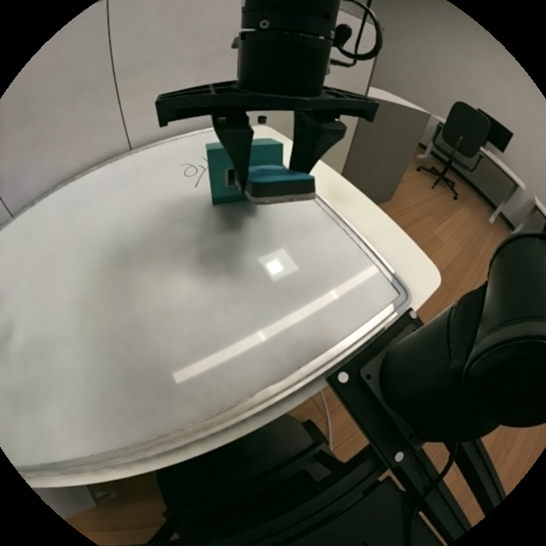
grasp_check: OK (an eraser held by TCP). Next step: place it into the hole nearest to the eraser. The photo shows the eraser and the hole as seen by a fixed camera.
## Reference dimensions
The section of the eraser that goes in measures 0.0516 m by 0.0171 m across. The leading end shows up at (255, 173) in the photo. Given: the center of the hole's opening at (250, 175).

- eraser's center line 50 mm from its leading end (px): (266, 179)
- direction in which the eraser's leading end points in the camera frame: [-0.29, -0.51, 0.81]
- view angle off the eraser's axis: 14°
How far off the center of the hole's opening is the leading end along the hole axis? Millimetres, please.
Unclear at this size: about 0 to 24 mm. A closer look would help.
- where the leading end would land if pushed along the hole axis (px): (254, 172)
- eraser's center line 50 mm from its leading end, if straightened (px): (267, 187)
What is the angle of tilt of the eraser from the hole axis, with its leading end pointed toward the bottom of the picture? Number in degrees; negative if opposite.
9
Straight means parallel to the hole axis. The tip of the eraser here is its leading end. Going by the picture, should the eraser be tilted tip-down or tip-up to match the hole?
tip-up
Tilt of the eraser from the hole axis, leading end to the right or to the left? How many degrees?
0°
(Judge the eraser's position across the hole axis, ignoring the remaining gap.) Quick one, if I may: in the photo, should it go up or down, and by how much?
Down, 2.2 mm
